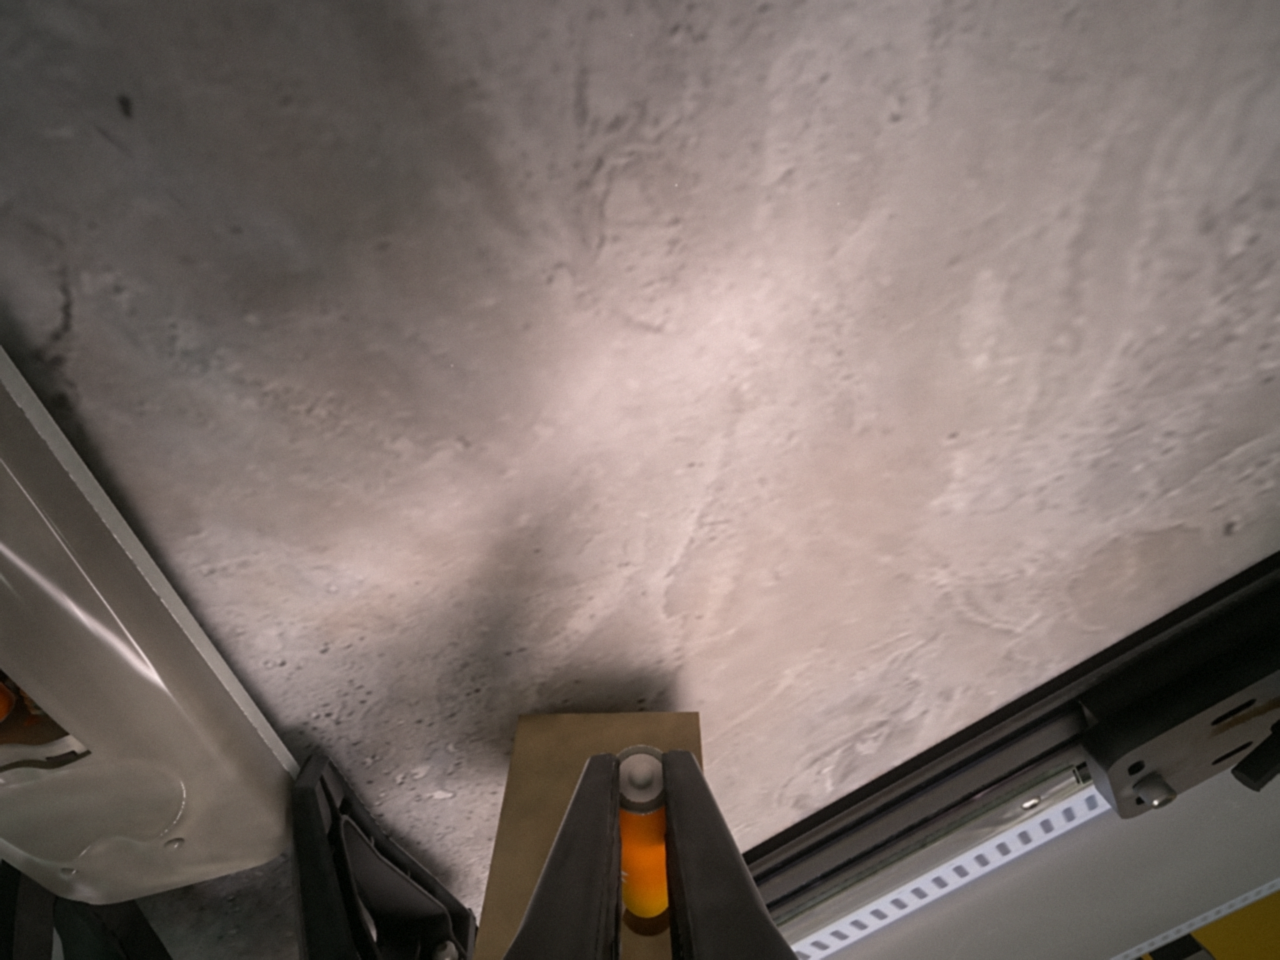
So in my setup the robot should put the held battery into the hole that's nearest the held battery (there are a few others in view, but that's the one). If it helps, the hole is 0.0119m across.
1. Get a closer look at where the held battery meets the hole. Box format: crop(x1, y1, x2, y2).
crop(540, 770, 730, 960)
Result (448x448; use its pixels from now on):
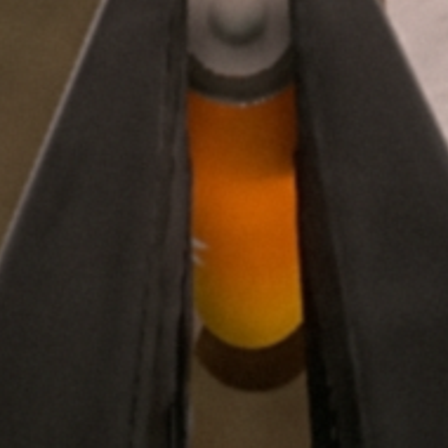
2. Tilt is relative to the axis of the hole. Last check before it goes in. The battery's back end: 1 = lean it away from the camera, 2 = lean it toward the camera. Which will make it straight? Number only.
1
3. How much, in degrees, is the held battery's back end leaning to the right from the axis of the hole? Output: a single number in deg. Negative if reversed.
0.7
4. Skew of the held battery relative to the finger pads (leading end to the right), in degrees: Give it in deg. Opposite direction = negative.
0.1
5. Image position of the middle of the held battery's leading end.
(251, 277)
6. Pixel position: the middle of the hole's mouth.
(255, 306)
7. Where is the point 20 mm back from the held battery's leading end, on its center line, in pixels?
(246, 172)
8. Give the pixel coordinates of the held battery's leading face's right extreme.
(315, 270)
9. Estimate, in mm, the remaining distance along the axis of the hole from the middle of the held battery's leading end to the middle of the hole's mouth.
4.3 mm
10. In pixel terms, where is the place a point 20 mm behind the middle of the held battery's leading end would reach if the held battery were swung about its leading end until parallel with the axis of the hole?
(241, 157)
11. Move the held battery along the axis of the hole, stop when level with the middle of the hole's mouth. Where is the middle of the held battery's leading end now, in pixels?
(253, 300)
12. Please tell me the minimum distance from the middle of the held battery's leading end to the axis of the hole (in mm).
0.5 mm
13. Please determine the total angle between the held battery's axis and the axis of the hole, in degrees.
3.1 degrees
